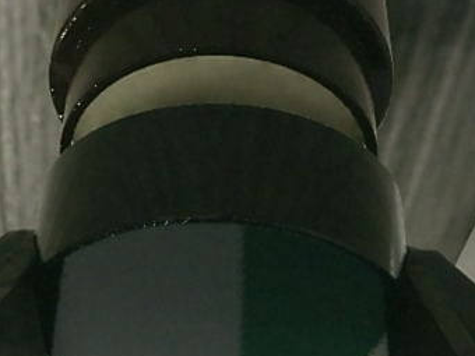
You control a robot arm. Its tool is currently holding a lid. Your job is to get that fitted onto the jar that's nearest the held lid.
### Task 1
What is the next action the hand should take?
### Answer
Tilt the lid's tail end 5.0 degrees toward the camera, pivoting on its leading end. Shift the lid 4.1 mm toward the camera. Then guide it straight on.
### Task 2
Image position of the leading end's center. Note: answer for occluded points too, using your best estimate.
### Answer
[218, 217]
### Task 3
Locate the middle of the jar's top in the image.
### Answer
[217, 165]
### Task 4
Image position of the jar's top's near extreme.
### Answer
[219, 45]
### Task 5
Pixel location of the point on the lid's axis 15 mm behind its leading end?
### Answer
[215, 323]
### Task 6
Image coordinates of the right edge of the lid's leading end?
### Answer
[400, 224]
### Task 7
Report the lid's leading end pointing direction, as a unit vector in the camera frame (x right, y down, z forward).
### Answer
[0.07, -0.78, 0.62]
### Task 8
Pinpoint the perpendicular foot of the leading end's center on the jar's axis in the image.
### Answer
[216, 196]
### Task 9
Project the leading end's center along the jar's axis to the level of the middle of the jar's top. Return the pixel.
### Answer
[219, 186]
